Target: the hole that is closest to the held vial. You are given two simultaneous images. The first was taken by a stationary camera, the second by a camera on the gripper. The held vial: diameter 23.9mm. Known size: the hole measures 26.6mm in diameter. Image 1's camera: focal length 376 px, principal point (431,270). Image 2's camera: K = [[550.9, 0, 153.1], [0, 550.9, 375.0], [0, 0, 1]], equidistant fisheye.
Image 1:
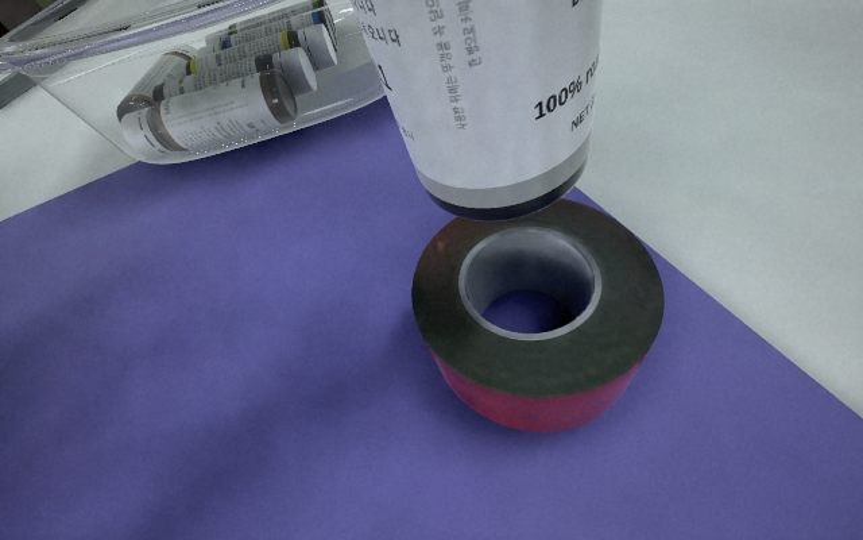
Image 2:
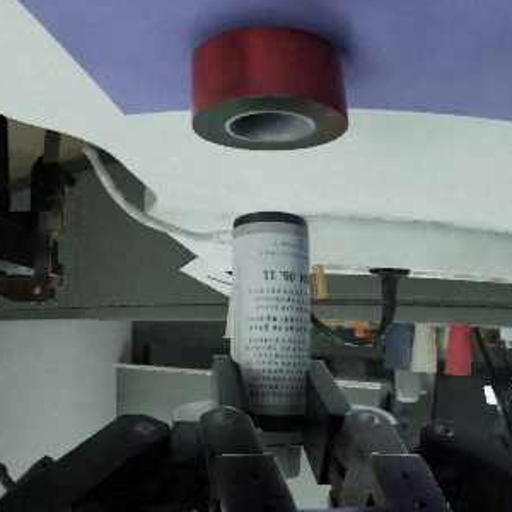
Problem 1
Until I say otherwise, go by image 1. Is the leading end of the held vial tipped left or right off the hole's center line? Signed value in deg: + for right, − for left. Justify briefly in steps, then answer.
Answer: Leading end at (501,164)
10 mm back along its center line: (492,102)
If it were straight, that would be at (498,100)
The difference has a component of 5.9 px left
At about 8.15 px/mm, that's 5.9 / 8.15 = 0.7 mm
Its rear end leans asin(0.7 / 10) = 4° that way, so its leading end points right
Final answer: 4

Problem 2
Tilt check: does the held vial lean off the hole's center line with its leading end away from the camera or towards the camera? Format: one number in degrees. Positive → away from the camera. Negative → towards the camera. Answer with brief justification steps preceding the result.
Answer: Leading end at (501,164)
10 mm back along its center line: (492,102)
If it were straight, that would be at (498,100)
The difference has a component of 1.6 px towards the camera
At about 4.42 px/mm, that's 1.6 / 4.42 = 0.4 mm
Its rear end leans asin(0.4 / 10) = 2° that way, so its leading end points away from the camera
Final answer: 2

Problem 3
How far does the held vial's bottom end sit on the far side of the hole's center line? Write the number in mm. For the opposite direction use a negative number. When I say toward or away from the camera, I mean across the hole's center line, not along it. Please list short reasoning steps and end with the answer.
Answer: Image 1: leading end at (501,164), hole at (526,276)
Image 2: leading end at (270,220), hole at (270,127)
Let g be the gap along the axis, d the offset away from image 1's camera, and s the offset to the right in image 1
s ≈ -3.9 mm
In image 1 it looks 16.3 mm out along the axis: 0.57 g + 0.82 d + 0.03 s = 16.3
In image 2 it looks 28.9 mm out along the axis: 0.94 g + 0.18 d + 0.3 s = 28.9
Solving: g = 32.5 mm, d = -2.6 mm
Final answer: -2.6
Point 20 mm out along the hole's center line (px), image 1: (527,211)
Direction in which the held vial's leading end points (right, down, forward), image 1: [0.27, 0.55, 0.79]
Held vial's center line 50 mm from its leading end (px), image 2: (269,382)
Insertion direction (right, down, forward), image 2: [0.02, -1.00, -0.09]
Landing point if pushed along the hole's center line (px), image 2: (269,122)
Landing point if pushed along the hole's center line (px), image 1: (508,288)

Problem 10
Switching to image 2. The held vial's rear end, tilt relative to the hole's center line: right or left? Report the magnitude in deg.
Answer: 0 degrees

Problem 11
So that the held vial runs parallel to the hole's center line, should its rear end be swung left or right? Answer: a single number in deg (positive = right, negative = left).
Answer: 0
